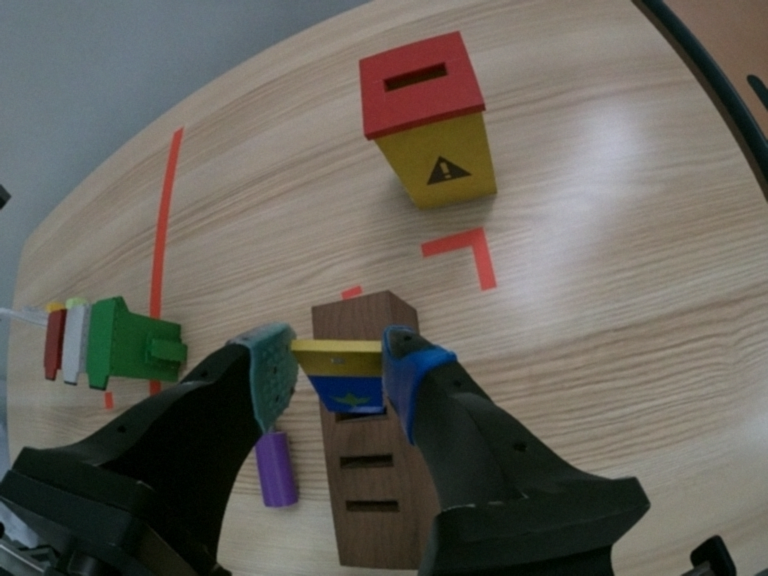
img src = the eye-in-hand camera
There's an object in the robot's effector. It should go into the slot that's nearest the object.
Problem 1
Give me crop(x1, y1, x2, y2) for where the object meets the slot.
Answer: crop(180, 240, 470, 530)
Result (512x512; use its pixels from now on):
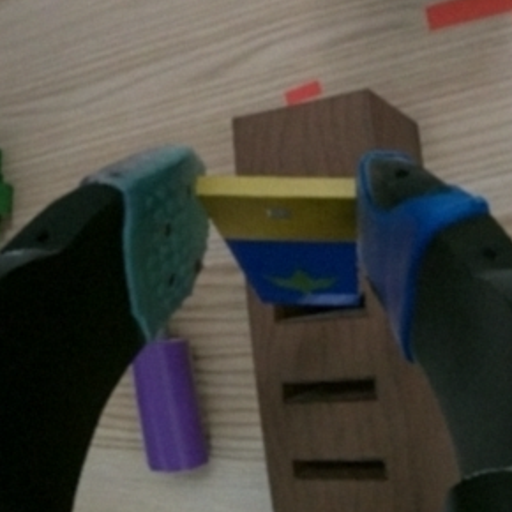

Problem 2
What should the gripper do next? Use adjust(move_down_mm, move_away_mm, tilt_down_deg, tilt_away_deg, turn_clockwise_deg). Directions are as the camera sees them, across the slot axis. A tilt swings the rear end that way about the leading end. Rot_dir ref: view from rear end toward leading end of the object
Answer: adjust(3.0, 4.3, 14, 22, -4)

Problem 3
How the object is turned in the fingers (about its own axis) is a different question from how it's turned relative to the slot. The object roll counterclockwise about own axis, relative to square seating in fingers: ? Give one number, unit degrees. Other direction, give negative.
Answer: -1
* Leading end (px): [310, 299]
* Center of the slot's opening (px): [317, 308]
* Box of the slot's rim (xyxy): [271, 292, 366, 323]
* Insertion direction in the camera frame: [0.35, 0.24, 0.91]
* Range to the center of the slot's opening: 19.2 cm
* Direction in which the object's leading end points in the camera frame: [0.01, 0.53, 0.85]
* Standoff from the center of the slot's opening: 12.9 mm
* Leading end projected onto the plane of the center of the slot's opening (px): [329, 296]
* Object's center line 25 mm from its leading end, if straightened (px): [265, 304]
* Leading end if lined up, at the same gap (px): [297, 312]
